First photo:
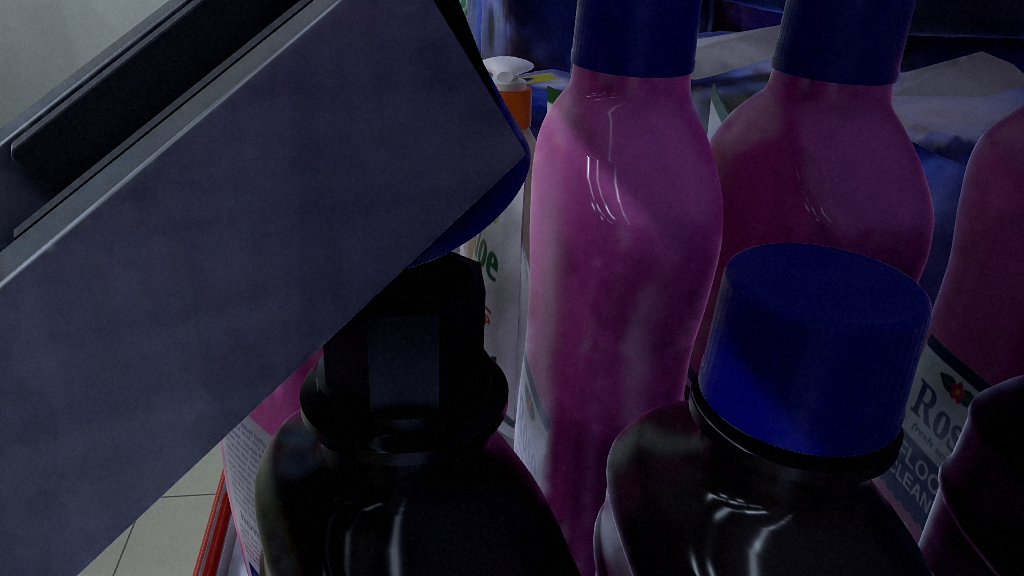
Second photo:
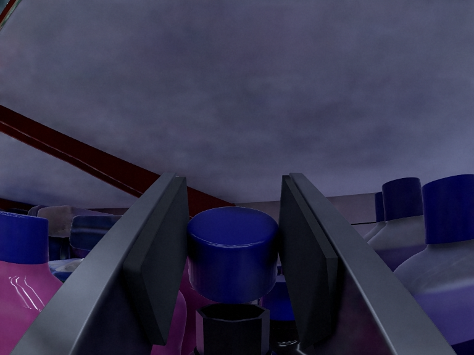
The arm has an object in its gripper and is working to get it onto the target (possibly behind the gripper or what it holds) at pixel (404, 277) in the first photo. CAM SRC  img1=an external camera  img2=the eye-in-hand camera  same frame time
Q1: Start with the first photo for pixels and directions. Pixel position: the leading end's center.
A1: (431, 193)

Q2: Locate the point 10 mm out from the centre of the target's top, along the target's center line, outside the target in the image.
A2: (403, 208)

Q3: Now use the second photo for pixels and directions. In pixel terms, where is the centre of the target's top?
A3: (232, 310)

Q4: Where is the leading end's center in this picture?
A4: (232, 274)

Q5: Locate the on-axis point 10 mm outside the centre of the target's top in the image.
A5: (232, 280)

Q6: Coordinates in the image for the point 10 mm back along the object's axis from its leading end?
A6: (232, 248)

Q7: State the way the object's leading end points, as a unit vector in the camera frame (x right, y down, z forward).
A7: [-0.01, 0.96, 0.27]

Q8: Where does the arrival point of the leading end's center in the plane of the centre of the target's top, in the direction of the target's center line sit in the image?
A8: (232, 307)

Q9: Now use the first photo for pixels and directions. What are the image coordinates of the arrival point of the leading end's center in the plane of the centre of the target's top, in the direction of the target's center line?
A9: (431, 272)

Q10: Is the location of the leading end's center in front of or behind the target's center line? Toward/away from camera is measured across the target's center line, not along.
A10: behind

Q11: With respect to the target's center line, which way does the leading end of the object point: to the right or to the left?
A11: right

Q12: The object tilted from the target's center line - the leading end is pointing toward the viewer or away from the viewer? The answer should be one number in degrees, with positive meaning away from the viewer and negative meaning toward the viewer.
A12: 13

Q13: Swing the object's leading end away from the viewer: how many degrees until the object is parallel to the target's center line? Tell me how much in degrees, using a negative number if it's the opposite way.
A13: -13

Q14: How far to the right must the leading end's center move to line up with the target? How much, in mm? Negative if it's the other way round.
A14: -3.6

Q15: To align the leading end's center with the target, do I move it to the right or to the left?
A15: left

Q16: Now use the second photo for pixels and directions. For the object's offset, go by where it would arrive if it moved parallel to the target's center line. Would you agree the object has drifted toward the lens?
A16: No

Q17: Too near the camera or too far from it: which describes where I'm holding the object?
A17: Too far from it.
